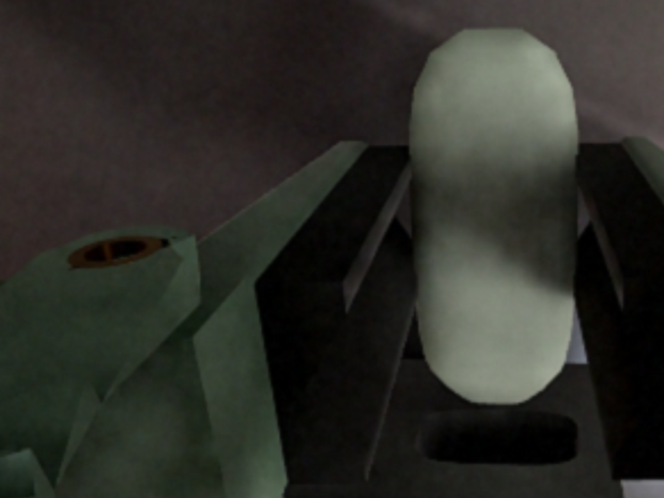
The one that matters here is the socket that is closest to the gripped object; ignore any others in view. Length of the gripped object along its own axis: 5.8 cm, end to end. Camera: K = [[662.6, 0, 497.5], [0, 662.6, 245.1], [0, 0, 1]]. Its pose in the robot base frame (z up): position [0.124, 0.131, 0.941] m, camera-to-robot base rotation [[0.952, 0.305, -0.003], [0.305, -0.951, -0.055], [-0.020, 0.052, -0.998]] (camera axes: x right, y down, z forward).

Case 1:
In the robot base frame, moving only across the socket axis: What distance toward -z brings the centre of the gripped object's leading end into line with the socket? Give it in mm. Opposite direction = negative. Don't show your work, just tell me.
-4.9

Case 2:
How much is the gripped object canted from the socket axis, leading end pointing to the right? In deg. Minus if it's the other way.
0

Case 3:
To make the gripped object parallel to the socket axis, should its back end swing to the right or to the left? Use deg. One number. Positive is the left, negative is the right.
0

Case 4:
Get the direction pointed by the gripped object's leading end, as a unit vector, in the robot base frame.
[0.30, -0.93, -0.23]

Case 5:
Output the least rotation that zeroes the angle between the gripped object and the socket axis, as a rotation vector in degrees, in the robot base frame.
[6, 2, 0]

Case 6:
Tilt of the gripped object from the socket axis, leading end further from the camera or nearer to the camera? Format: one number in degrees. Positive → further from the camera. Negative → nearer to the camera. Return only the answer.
-6

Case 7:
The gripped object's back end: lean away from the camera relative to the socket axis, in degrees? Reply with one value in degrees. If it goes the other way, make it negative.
6

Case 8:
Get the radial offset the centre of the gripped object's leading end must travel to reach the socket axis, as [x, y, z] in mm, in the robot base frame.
[0.8, -1.6, 4.9]

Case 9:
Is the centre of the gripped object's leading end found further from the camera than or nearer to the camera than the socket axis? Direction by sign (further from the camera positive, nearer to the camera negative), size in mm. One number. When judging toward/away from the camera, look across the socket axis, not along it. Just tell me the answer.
5.2

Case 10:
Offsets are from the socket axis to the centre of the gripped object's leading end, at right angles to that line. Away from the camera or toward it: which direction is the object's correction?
Toward the camera.
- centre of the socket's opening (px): (497, 435)
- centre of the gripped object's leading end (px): (496, 398)
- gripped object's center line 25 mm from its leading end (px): (494, 254)
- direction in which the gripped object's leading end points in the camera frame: [0.01, 0.96, 0.28]
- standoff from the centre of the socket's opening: 3.4 mm
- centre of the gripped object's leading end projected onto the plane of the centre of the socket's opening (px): (496, 415)
